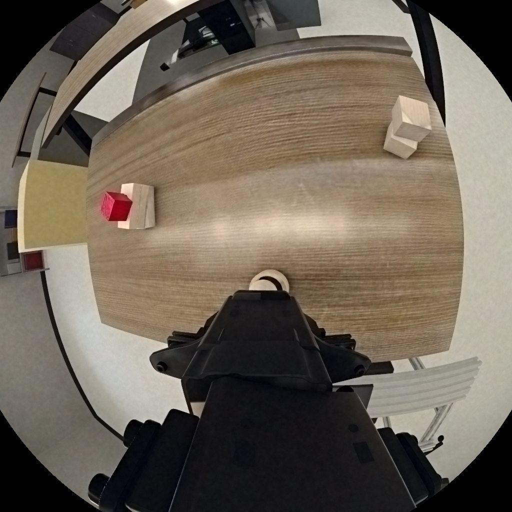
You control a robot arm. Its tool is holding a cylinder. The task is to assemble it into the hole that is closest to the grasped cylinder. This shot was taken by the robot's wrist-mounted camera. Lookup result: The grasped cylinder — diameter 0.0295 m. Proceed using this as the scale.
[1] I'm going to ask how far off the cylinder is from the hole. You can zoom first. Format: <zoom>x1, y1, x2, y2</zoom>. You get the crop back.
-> <zoom>210, 240, 310, 340</zoom>
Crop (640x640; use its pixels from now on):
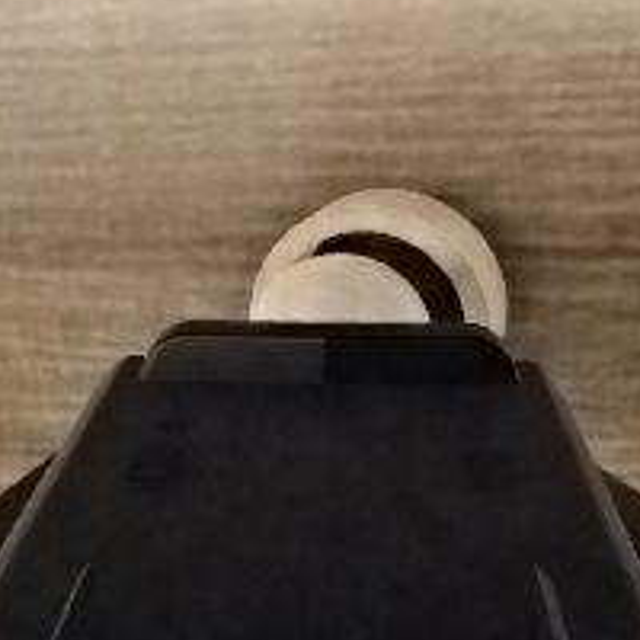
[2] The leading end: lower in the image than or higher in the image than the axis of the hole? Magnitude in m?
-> 0.001 m lower
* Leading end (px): (339, 343)
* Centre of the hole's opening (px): (367, 328)
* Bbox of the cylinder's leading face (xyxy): [247, 253, 432, 430]
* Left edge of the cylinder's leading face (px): (247, 341)
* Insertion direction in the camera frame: [0.31, -0.11, 0.94]
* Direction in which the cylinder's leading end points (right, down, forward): [0.04, -0.10, 0.99]
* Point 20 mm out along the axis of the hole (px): (333, 365)
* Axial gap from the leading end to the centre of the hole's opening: 0.007 m
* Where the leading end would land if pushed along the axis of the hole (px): (352, 330)
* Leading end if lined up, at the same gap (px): (356, 341)
